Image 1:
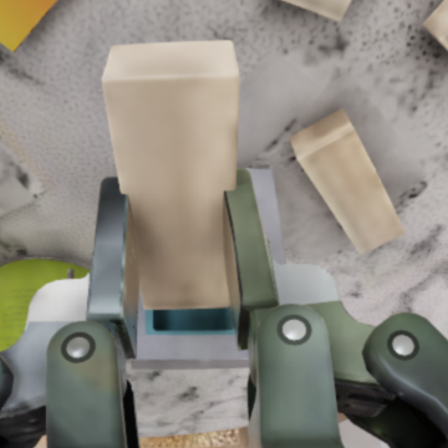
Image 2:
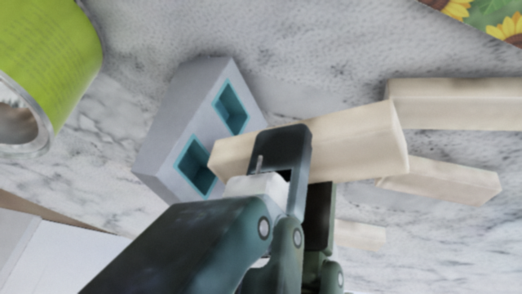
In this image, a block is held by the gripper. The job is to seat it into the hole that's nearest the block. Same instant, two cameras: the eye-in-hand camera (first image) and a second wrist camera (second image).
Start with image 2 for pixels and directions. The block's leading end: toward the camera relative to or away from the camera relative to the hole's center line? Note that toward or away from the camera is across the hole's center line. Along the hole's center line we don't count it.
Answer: toward
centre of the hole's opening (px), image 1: (193, 307)
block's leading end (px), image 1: (186, 289)
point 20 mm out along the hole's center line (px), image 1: (200, 286)
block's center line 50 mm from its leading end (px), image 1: (177, 160)
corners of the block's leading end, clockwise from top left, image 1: (145, 271), (226, 268), (229, 308), (143, 311)
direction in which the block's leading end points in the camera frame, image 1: [0.03, 0.74, 0.67]
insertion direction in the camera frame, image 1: [-0.11, 0.55, 0.83]
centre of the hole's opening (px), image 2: (199, 168)
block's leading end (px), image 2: (225, 169)
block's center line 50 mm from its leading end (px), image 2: (331, 149)
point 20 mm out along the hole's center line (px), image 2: (232, 174)
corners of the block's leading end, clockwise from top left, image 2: (214, 139), (243, 172), (236, 197), (205, 166)
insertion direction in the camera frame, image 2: [-0.85, -0.10, 0.52]
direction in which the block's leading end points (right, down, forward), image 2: [-0.87, 0.18, 0.47]
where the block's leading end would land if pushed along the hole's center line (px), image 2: (195, 164)
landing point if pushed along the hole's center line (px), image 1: (181, 308)
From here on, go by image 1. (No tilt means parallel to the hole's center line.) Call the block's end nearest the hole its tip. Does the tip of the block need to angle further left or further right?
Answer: Further left
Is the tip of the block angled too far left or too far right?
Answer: Too far right
